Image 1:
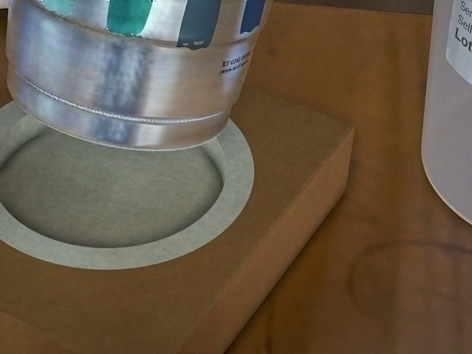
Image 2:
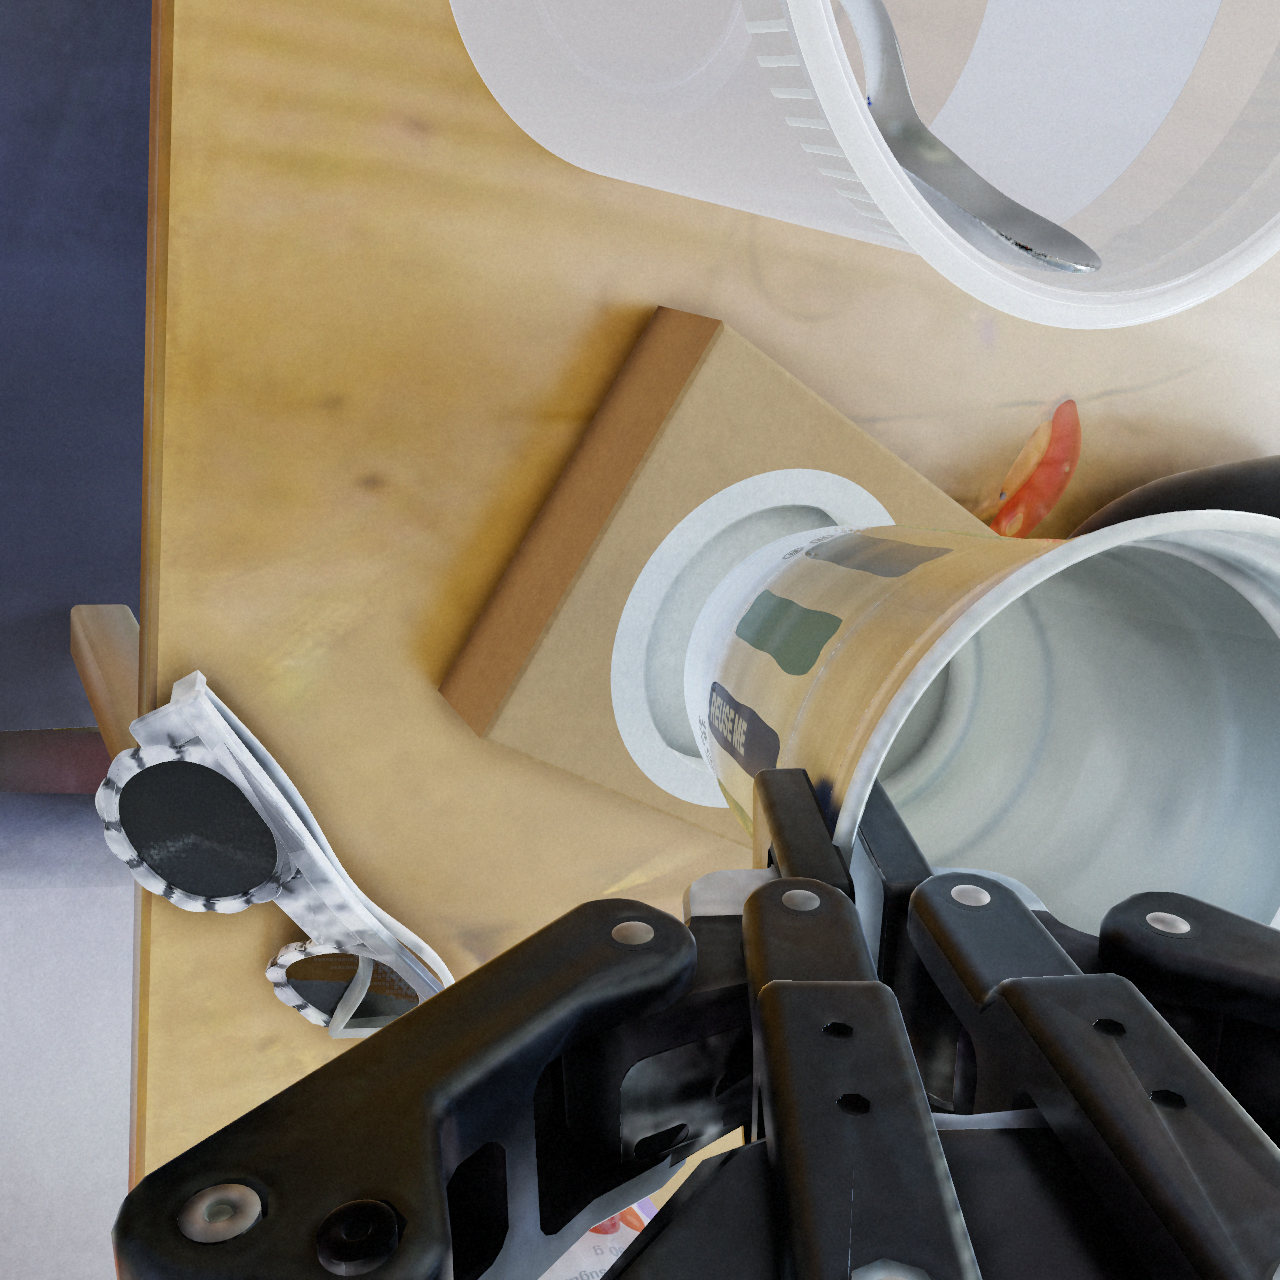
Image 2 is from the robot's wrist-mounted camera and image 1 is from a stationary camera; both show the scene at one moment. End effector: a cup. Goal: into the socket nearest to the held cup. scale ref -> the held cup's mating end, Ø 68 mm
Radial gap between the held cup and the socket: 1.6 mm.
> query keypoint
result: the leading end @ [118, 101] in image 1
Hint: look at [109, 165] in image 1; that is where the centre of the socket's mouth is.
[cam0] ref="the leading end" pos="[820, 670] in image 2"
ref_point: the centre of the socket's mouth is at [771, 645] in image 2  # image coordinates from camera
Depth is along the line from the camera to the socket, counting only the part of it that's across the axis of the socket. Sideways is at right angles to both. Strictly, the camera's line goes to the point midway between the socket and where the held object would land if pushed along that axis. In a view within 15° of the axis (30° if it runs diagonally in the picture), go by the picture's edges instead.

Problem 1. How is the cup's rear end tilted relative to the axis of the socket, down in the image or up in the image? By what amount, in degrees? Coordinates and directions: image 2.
0 deg
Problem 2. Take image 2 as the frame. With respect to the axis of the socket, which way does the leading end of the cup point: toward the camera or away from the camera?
Away
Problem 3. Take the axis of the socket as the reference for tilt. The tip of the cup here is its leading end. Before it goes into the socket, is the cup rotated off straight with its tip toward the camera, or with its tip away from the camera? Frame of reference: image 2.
It's rotated with its tip away from the camera.
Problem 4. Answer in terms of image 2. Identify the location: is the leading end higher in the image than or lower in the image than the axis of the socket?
Higher
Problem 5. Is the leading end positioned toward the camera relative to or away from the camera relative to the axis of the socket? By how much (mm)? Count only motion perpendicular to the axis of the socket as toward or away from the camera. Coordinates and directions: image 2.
Toward, 3.5 mm
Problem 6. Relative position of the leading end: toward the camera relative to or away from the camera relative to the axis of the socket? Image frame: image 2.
Toward
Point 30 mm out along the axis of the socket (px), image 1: [108, 87]
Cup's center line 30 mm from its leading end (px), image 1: [136, 6]
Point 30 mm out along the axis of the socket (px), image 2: [845, 691]
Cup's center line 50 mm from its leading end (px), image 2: [919, 730]
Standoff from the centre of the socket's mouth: 23.1 mm
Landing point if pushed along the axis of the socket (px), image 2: [764, 636]
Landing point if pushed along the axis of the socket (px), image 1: [118, 160]
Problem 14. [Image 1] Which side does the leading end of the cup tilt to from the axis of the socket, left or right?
Left
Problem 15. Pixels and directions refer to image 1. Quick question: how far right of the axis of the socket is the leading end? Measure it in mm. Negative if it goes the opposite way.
2.8
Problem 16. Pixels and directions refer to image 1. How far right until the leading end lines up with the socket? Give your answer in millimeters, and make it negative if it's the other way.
-2.8
